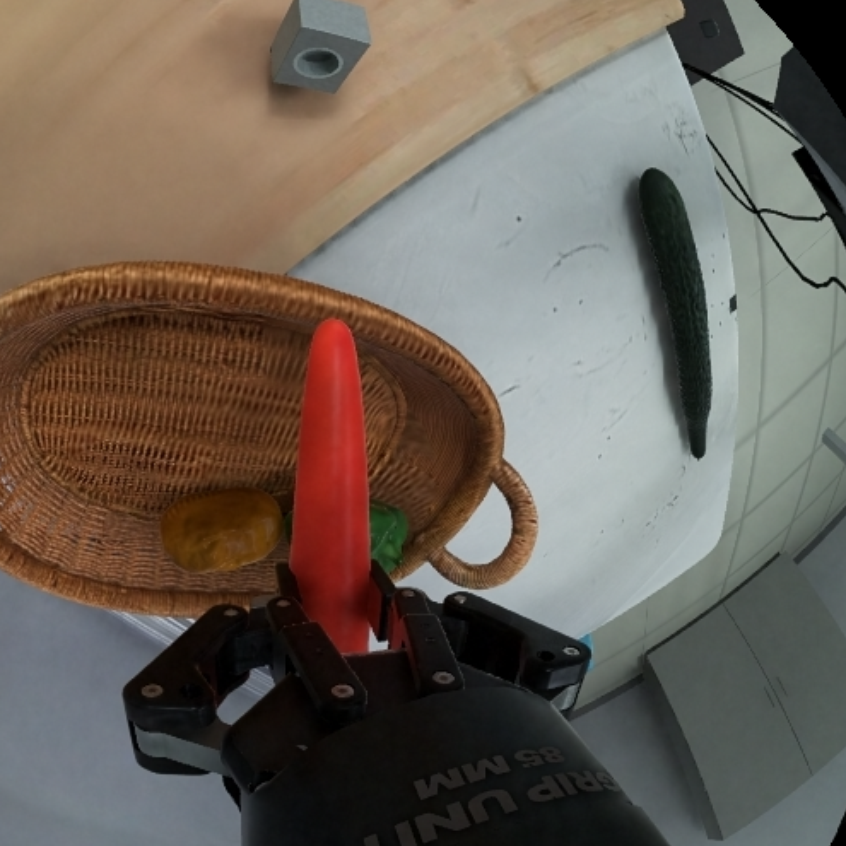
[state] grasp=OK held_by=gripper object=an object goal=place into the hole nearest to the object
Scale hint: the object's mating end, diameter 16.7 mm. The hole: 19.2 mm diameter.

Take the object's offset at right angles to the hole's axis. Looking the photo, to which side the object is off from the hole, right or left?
Left

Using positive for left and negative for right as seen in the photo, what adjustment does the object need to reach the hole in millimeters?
-1.8 mm

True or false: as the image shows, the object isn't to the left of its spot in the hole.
False

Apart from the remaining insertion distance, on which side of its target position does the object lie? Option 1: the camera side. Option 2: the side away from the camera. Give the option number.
2

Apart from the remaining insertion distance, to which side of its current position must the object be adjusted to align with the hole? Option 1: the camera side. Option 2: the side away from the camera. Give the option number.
1

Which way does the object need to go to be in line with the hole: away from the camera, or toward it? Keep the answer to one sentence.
It needs to go toward the camera.

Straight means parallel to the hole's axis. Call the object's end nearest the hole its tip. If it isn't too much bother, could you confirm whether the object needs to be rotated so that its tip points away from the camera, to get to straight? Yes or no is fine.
Yes

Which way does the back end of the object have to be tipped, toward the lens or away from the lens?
Toward the lens
